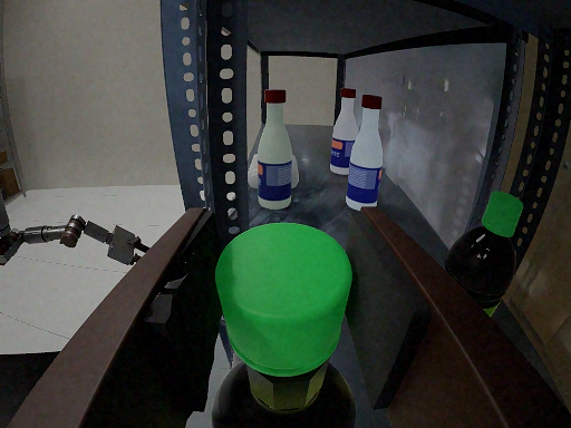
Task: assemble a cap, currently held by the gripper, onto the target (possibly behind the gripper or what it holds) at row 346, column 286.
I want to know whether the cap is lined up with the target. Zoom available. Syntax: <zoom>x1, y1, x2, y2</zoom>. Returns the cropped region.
<zoom>170, 200, 380, 410</zoom>
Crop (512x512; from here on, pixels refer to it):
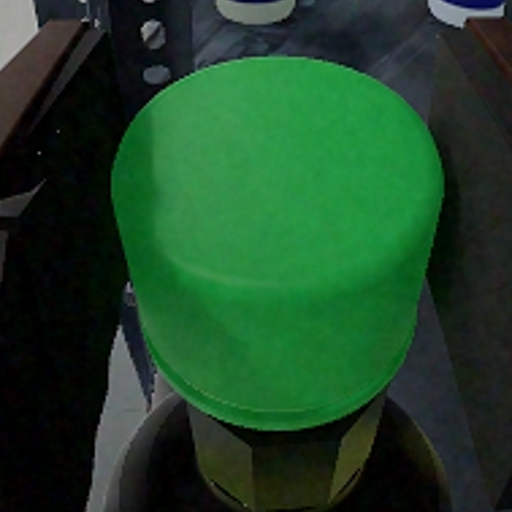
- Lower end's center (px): (278, 306)
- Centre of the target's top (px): (284, 356)
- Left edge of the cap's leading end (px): (144, 300)
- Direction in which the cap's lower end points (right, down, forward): [0.00, 0.81, 0.59]
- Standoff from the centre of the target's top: 7 mm
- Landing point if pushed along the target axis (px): (277, 340)
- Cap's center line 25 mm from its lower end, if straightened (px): (282, 130)
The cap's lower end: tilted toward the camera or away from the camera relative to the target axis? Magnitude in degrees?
Away, 6.8°
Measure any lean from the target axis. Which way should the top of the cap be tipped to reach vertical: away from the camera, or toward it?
away
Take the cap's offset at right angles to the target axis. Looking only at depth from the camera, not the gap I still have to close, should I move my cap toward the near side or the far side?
Toward the near side.
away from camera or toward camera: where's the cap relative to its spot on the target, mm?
away from camera, 2 mm
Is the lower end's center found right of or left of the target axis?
Left
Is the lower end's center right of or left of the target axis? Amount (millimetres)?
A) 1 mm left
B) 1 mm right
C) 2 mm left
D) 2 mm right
A
